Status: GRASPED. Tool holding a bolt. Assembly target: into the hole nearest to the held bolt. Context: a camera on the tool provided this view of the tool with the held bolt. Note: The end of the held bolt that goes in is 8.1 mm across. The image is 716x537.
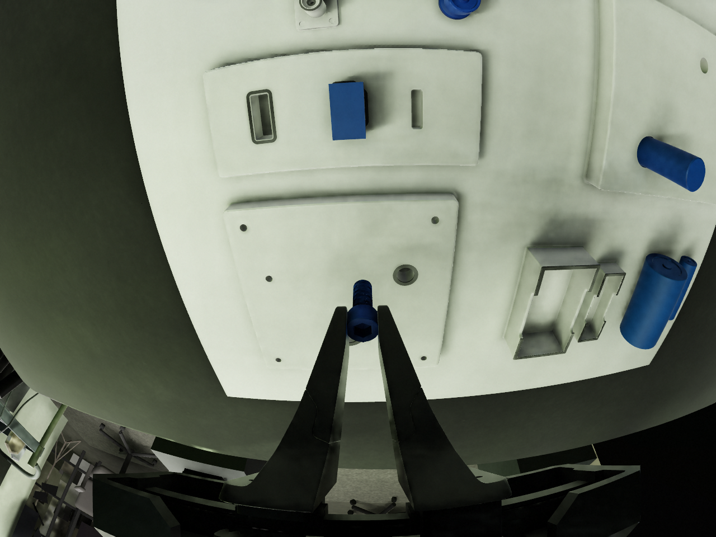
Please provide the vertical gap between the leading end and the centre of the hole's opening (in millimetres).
18.3

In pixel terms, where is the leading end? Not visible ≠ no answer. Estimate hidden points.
[362, 286]

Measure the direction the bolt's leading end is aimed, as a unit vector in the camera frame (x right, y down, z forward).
[0.01, -0.53, 0.85]

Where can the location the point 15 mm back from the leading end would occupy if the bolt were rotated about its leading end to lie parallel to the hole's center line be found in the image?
[362, 307]

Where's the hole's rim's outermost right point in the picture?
[414, 274]

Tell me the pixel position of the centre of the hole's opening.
[405, 275]

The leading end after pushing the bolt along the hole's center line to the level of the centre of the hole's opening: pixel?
[363, 264]

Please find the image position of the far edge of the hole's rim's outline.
[405, 282]

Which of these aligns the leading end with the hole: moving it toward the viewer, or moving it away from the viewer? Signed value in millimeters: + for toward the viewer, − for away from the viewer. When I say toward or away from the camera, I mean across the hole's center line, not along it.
-8.1

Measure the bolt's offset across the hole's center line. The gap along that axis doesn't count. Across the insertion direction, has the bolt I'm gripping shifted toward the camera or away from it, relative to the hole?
It has shifted toward the camera.
